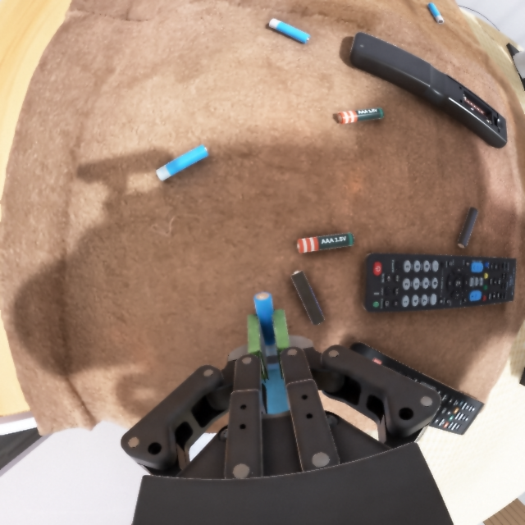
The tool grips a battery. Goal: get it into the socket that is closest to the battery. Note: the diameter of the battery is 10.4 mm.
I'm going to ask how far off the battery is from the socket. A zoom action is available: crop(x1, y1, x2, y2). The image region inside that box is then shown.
crop(230, 300, 330, 400)
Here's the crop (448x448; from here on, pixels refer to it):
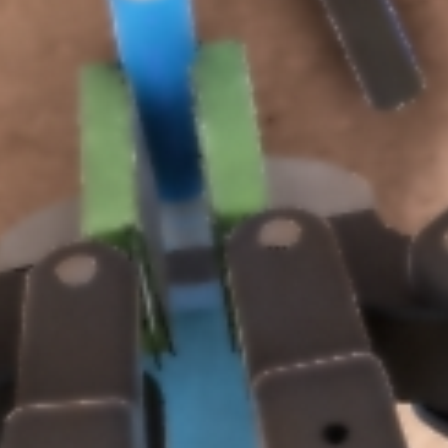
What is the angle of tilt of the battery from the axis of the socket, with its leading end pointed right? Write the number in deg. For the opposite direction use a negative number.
2
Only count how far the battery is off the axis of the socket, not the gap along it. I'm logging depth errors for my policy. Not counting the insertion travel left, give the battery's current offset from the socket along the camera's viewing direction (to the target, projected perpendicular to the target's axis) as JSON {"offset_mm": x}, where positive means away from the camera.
{"offset_mm": 2.4}
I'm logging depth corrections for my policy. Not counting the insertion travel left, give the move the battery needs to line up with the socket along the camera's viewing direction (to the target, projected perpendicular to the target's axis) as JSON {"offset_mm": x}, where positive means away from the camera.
{"offset_mm": -2.4}
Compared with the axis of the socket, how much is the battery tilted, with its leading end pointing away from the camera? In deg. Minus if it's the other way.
21
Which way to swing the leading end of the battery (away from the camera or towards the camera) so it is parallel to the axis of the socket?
Towards
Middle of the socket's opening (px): [192, 265]
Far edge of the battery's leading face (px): [183, 201]
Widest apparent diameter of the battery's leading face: 69 px
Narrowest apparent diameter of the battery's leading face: 45 px
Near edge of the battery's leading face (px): [188, 246]
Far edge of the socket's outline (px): [190, 247]
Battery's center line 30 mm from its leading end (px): [160, 64]
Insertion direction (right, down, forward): [0.10, 0.99, 0.04]
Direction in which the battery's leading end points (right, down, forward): [0.14, 0.91, 0.39]
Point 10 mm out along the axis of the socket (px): [186, 204]
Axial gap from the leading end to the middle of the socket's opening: 0.0060 m
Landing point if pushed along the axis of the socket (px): [189, 259]
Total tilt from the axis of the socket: 21°
